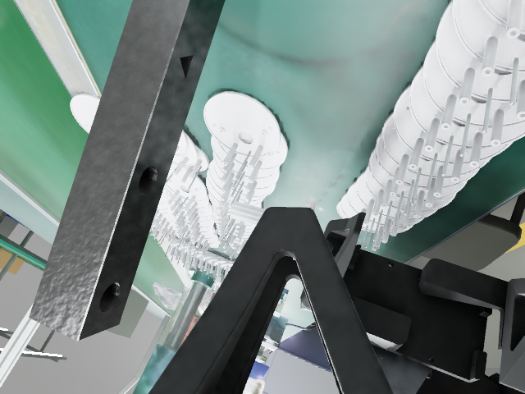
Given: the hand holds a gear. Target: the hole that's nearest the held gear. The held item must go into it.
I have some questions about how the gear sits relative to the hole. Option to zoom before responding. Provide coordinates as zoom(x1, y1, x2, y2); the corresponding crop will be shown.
zoom(50, 80, 260, 290)
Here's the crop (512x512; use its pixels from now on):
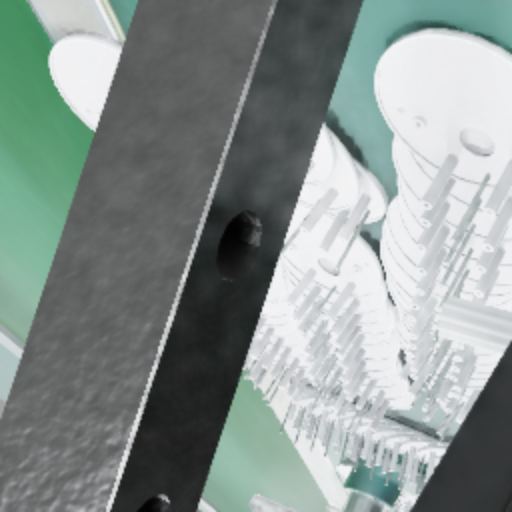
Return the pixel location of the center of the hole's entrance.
(239, 246)
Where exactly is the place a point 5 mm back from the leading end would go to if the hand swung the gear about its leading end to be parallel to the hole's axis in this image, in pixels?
(478, 327)
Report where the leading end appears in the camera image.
(445, 316)
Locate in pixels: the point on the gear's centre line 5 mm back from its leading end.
(479, 325)
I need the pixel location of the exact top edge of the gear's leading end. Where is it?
(451, 295)
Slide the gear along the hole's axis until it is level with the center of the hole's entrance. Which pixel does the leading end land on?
(228, 242)
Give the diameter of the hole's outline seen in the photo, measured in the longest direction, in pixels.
73
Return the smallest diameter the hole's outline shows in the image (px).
39
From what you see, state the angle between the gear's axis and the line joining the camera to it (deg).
72
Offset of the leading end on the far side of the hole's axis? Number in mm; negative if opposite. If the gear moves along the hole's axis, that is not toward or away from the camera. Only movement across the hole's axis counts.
-3.2
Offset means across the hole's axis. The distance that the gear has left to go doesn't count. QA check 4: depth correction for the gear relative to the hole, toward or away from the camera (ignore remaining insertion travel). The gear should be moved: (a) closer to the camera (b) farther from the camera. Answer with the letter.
b
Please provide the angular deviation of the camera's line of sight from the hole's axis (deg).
59
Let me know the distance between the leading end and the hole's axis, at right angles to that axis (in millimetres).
3.2
